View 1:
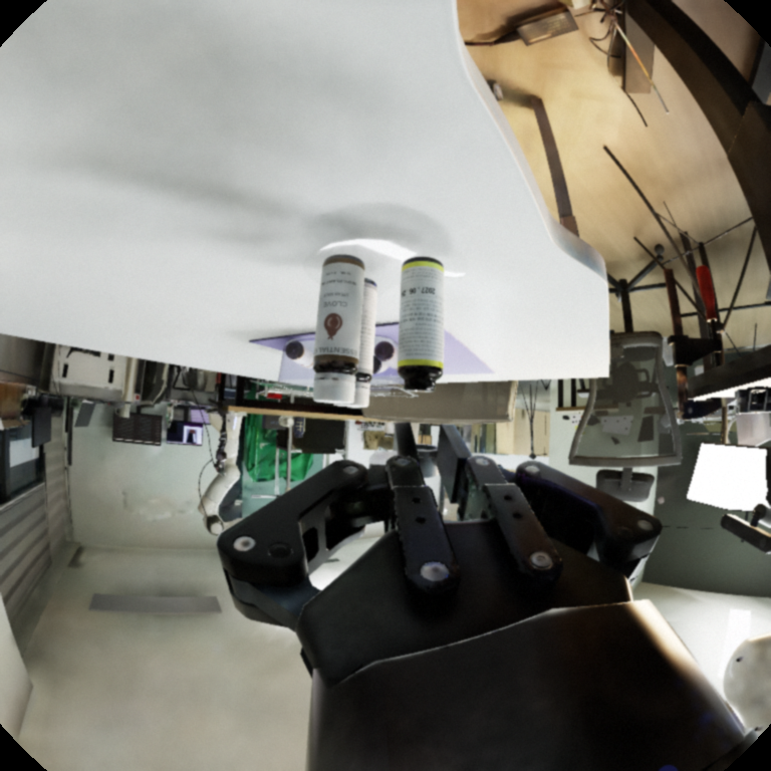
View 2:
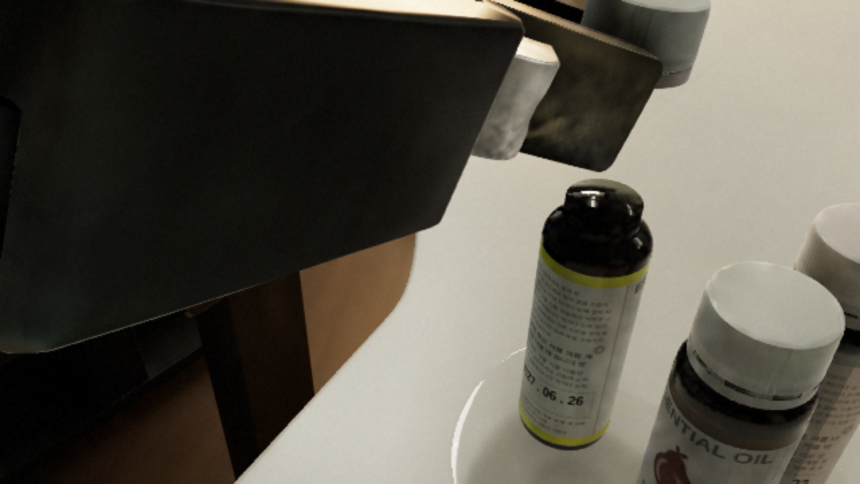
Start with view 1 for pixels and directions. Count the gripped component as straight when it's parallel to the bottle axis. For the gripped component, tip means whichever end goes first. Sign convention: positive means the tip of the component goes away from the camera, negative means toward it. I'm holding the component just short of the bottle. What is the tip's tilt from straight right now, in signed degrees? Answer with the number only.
-6
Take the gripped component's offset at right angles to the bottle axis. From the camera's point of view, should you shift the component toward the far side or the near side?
The near side
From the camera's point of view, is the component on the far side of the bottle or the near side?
The far side
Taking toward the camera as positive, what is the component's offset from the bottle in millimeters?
-1.8 mm
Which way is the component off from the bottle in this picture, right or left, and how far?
Right, 1.7 mm
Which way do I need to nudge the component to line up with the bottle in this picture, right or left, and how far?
Left, 1.7 mm
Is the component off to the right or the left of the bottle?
It's off to the right.
